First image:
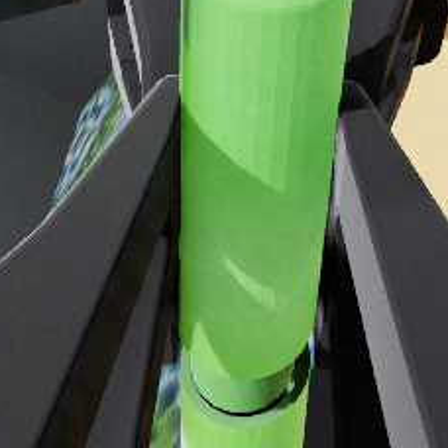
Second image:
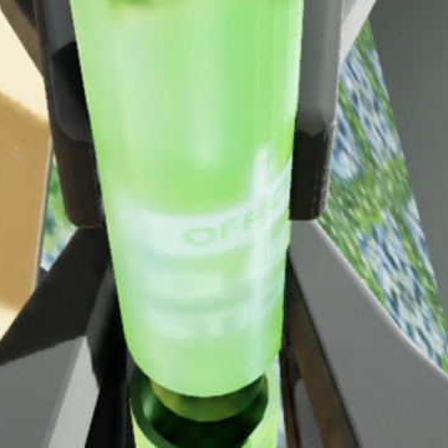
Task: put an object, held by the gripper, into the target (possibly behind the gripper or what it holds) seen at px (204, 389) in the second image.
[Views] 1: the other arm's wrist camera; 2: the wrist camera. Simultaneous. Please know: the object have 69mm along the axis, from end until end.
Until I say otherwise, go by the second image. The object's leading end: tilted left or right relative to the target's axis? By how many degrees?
right, 1°

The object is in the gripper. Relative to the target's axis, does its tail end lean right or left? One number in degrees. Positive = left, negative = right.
1

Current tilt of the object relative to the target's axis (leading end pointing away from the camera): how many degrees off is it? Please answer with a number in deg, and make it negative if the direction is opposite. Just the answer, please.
1

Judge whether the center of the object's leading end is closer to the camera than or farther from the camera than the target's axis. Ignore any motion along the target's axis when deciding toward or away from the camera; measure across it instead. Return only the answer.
farther

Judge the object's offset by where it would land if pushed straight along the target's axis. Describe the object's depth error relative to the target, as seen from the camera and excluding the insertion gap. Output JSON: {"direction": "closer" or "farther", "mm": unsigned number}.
{"direction": "farther", "mm": 2}
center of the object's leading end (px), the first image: [242, 357]
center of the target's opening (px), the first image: [245, 357]
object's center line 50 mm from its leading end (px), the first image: [261, 82]
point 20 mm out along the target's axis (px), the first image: [249, 263]
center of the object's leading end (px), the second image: [206, 364]
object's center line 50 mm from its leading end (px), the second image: [191, 80]
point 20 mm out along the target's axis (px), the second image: [202, 299]
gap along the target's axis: 3 mm
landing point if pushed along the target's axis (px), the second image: [207, 376]
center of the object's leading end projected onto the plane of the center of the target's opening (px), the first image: [242, 369]
